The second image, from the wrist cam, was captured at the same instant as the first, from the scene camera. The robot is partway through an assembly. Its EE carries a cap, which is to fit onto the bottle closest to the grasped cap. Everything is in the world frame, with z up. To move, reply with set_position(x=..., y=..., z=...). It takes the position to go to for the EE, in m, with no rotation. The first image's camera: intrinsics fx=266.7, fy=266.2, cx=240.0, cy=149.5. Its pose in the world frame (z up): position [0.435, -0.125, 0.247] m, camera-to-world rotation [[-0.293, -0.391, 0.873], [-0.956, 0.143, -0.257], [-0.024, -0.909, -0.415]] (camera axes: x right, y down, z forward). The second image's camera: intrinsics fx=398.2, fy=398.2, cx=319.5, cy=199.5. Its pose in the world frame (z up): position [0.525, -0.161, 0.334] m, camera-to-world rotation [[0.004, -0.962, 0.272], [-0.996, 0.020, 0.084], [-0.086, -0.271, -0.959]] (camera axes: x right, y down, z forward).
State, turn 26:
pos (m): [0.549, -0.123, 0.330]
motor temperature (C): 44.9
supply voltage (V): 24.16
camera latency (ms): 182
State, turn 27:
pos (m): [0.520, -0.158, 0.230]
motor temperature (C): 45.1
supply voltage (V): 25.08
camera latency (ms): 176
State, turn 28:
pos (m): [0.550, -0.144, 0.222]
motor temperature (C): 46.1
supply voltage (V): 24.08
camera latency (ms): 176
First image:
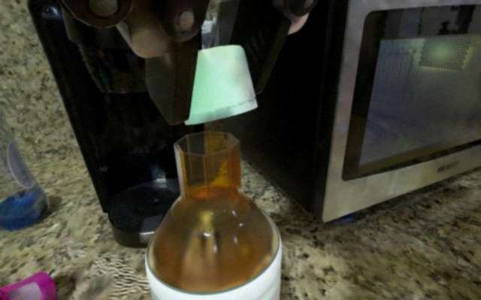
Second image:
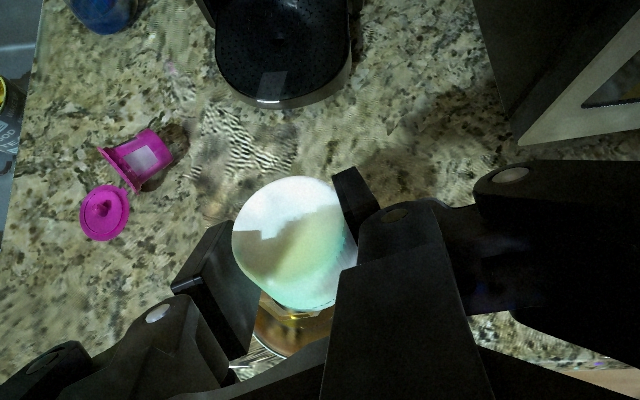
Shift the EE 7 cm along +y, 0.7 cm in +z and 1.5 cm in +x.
set_position(x=0.565, y=-0.074, z=0.229)

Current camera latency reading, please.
176 ms

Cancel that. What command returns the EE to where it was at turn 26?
set_position(x=0.549, y=-0.123, z=0.330)

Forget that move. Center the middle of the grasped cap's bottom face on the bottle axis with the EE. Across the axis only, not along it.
set_position(x=0.545, y=-0.136, z=0.222)
